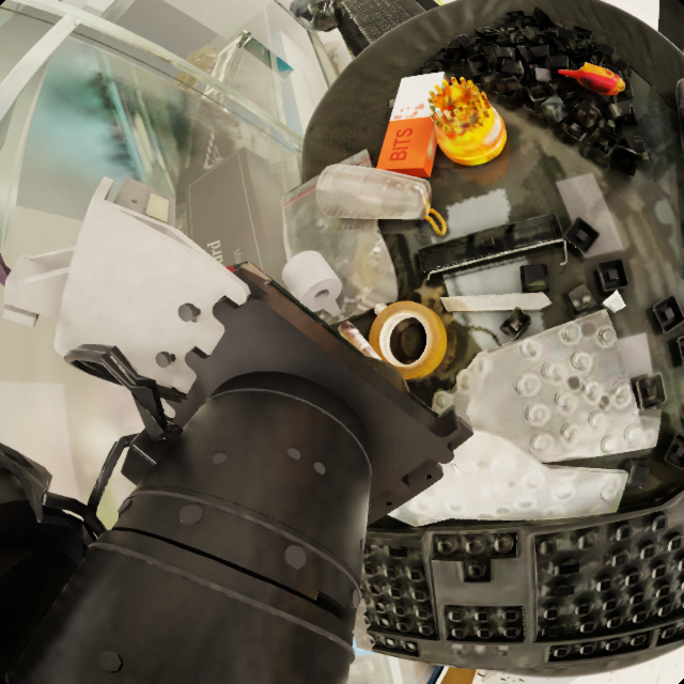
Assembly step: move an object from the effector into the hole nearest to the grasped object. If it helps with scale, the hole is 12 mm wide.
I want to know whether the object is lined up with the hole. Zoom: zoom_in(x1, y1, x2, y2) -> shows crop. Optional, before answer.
zoom_in(290, 260, 400, 370)
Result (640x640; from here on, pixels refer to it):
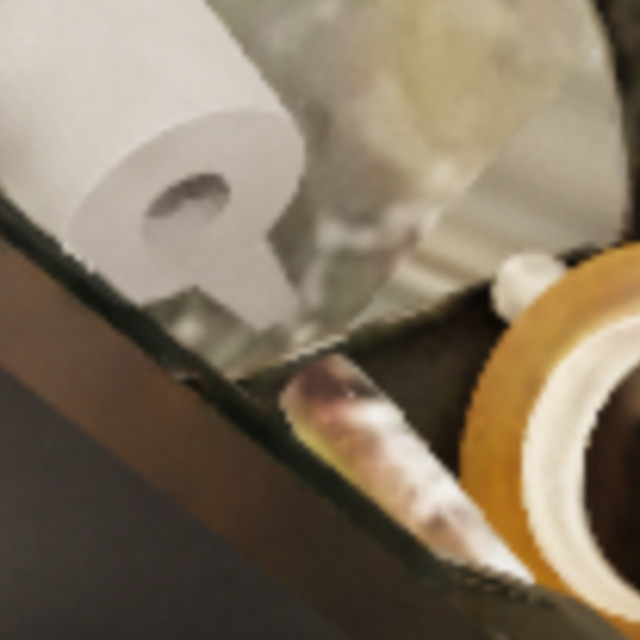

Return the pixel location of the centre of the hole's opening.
(184, 210)

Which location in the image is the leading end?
(313, 383)

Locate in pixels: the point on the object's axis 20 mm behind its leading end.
(416, 512)

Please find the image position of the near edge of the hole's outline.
(168, 186)

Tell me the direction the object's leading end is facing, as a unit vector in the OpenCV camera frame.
[-0.55, -0.72, 0.42]

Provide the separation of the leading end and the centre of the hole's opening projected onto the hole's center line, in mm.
24.2 mm

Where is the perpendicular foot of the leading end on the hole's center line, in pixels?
(289, 364)

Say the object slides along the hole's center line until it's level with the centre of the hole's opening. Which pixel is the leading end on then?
(211, 232)

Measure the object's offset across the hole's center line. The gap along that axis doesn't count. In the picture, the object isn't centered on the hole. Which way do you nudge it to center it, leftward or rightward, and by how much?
Leftward, 1.1 mm

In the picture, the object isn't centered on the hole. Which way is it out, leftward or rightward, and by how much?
Rightward, 1.1 mm

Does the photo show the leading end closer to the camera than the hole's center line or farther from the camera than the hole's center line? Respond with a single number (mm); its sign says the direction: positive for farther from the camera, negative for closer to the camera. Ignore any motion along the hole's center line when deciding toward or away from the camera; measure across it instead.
7.4

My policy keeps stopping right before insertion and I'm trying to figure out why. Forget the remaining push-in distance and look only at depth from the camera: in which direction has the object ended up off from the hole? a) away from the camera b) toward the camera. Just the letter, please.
a
